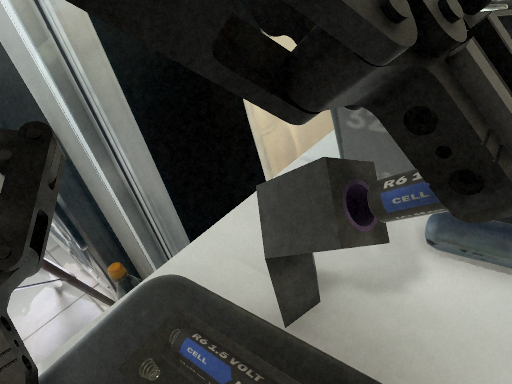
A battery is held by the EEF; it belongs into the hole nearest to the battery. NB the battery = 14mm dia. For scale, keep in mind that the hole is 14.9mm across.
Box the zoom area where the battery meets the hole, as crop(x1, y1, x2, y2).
crop(290, 140, 440, 290)
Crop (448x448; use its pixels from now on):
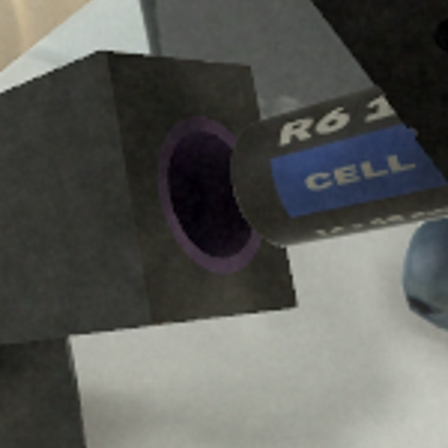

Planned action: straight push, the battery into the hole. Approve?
Yes. It's lined up and straight, so guide it straight in.
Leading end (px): x=268, y=184
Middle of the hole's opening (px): x=212, y=193
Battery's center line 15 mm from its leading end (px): x=399, y=152
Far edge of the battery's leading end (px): x=303, y=175
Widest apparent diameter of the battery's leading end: 128 px
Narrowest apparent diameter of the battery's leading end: 75 px
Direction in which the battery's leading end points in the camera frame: [-0.56, 0.23, 0.79]
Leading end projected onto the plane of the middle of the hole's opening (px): x=215, y=197
